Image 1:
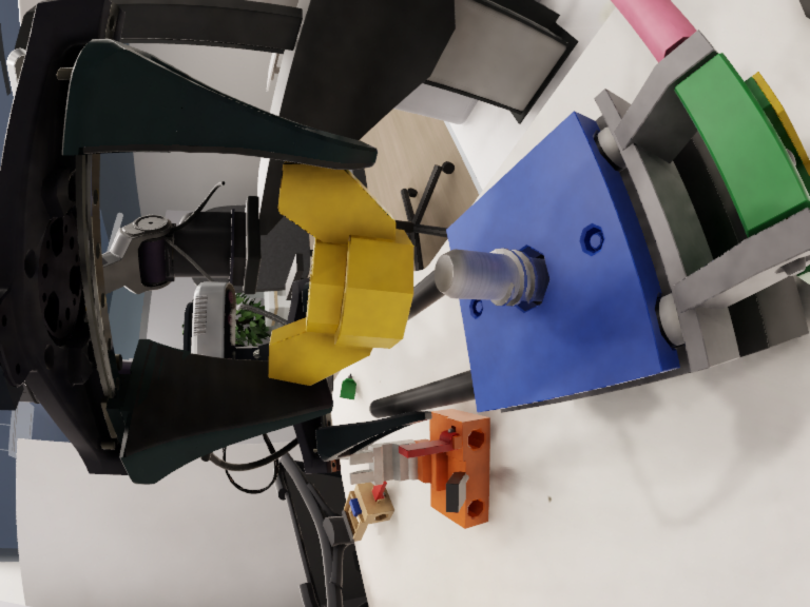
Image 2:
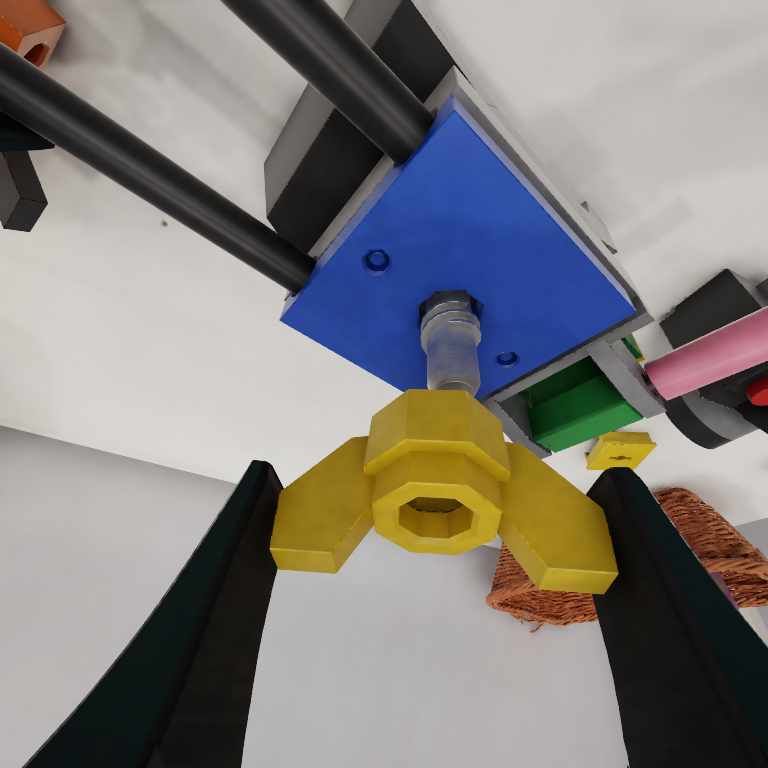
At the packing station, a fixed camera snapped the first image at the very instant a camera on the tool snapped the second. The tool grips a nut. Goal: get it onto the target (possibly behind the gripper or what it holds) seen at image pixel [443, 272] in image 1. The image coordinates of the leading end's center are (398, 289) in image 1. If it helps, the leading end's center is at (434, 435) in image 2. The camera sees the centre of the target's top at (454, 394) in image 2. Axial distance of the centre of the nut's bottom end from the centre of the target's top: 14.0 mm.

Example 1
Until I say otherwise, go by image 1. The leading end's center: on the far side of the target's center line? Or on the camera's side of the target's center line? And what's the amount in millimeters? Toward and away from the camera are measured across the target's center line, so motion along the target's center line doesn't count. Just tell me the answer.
far side, 2.2 mm

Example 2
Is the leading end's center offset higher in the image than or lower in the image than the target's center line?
lower

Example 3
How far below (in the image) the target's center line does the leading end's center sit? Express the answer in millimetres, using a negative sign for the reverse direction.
5.9

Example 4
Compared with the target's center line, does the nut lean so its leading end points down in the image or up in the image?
down

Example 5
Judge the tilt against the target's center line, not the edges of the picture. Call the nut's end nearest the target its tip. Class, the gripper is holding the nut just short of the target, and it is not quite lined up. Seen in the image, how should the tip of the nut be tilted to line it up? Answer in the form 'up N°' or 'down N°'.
up 3°

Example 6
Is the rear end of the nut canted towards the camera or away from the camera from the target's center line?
away

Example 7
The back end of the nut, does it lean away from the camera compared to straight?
Yes
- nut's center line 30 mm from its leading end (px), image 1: (300, 279)
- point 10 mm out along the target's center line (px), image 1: (414, 271)
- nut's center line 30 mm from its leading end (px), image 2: (435, 535)
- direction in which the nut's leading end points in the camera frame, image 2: [0.09, -0.63, 0.77]
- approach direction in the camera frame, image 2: [0.06, -0.77, 0.63]
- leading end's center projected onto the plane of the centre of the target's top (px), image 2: (433, 395)
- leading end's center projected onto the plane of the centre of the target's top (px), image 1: (438, 291)
